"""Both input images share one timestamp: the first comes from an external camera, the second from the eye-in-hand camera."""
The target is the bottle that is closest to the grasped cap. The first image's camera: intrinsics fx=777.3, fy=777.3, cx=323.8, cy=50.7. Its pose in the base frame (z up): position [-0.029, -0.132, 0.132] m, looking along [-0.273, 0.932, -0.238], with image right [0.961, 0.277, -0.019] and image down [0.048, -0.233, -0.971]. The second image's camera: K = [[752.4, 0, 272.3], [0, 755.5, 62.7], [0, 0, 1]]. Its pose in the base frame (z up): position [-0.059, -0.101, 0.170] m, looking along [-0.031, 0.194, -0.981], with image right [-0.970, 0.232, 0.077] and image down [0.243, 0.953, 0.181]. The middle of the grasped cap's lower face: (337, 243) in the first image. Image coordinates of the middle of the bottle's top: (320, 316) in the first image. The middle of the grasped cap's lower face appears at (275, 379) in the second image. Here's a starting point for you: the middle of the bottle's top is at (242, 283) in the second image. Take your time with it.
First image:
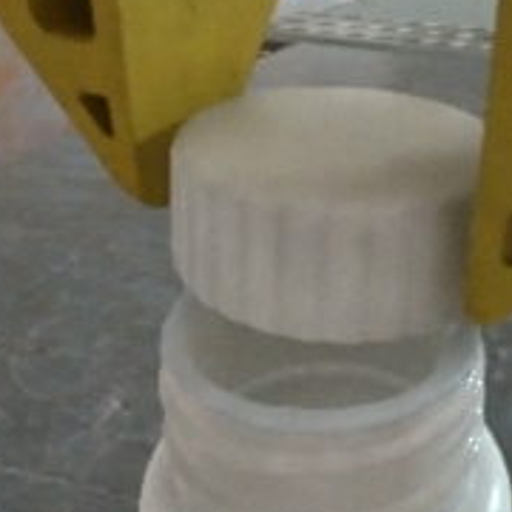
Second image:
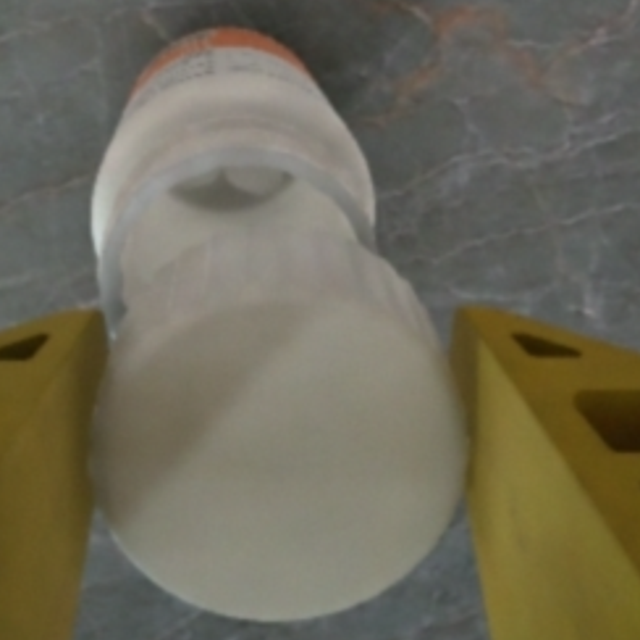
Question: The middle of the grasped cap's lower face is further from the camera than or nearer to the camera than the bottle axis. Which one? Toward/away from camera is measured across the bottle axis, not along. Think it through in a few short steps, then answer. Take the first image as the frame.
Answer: The first image: leading end at (337, 243), bottle at (320, 316)
The second image: leading end at (275, 379), bottle at (242, 283)
Let g be the gap along the axis, d the offset away from the first image's camera, and s the offset to the right in the first image
s ≈ 2.3 mm
In the first image it looks 8.8 mm out along the axis: 0.84 g + 0.54 d - 0.01 s = 8.8
In the second image it looks 11.9 mm out along the axis: 0.45 g + 0.8 d + 0.39 s = 11.9
Solving: g = 2.6 mm, d = 12.3 mm
=> further
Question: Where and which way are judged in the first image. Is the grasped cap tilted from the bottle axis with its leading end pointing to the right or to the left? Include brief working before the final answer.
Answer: Leading end at (337, 243)
10 mm back along its center line: (340, 171)
If it were straight, that would be at (336, 170)
The difference has a component of 4.0 px to the right
At about 7.99 px/mm, that's 4.0 / 7.99 = 0.5 mm
Its rear end leans asin(0.5 / 10) = 3° that way, so its leading end points to the left
=> left
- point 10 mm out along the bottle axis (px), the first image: (318, 235)
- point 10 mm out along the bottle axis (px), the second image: (245, 325)
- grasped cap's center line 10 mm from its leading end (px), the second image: (278, 433)
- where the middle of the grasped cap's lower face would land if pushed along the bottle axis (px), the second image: (274, 367)
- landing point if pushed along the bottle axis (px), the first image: (338, 262)
